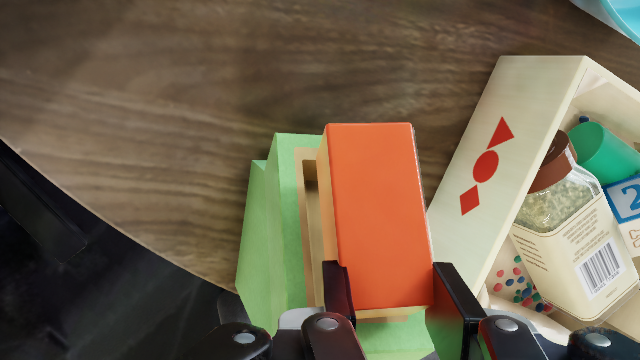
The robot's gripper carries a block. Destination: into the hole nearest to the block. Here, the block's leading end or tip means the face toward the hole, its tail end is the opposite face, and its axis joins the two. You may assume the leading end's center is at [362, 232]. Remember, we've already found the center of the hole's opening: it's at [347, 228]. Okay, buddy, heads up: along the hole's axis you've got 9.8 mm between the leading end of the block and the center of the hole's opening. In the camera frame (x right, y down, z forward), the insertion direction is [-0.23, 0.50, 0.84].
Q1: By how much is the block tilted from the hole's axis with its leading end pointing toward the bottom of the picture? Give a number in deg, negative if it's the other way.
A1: -11
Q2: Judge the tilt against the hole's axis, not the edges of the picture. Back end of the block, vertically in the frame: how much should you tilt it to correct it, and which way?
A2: 11°, up
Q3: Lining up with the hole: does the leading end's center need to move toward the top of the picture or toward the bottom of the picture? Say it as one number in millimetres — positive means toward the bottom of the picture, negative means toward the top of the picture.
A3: -6
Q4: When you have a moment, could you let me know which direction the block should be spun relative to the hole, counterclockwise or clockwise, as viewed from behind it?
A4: Clockwise
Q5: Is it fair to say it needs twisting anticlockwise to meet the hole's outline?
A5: No
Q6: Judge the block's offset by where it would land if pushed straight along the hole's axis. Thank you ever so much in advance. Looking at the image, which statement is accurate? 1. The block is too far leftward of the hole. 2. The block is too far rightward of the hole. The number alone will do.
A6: 2
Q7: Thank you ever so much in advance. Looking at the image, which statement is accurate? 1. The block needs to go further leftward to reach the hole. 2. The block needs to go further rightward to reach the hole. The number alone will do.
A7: 1
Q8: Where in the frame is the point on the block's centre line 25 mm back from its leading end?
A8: [379, 213]
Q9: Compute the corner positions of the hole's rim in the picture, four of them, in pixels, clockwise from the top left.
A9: [301, 159], [374, 162], [398, 305], [315, 307]
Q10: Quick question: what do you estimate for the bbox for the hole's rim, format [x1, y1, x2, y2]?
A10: [301, 159, 398, 307]
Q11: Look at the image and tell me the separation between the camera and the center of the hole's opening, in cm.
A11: 20.8 cm
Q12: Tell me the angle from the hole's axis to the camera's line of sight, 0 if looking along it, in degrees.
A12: 30°
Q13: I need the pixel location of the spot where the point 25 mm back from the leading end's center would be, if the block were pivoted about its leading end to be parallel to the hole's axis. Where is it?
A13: [385, 200]
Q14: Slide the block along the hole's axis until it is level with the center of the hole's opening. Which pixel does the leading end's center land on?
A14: [354, 243]
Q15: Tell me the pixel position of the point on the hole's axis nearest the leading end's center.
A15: [354, 217]
